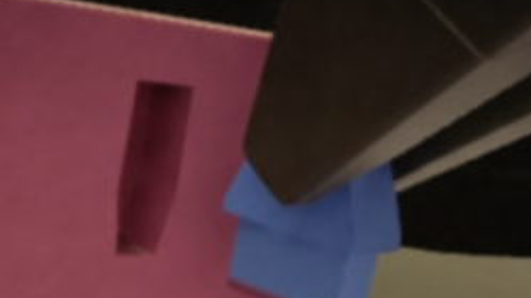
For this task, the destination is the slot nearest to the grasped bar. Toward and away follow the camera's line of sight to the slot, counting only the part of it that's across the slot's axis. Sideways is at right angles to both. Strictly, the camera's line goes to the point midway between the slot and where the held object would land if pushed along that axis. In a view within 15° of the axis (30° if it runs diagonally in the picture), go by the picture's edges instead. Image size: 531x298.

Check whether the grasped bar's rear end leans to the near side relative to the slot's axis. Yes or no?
No

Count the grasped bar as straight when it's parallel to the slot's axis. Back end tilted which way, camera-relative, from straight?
Away from the camera.

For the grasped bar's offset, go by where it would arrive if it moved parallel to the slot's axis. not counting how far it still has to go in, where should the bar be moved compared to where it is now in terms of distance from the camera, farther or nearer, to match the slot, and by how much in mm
nearer, 1.6 mm

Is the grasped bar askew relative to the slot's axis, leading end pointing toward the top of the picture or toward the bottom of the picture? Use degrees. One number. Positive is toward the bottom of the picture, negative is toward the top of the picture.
6

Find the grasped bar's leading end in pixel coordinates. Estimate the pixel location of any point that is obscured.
x=249, y=190

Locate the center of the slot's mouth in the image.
x=151, y=171

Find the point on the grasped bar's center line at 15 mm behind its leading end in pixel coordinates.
x=338, y=217

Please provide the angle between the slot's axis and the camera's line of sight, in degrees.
31°

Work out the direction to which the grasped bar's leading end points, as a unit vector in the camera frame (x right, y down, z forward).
[-0.66, -0.28, 0.70]

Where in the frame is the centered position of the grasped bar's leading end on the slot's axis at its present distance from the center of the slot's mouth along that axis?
x=227, y=211

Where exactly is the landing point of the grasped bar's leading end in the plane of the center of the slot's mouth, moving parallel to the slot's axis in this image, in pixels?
x=170, y=152

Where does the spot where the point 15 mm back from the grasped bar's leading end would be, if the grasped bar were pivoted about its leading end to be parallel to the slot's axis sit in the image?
x=315, y=220
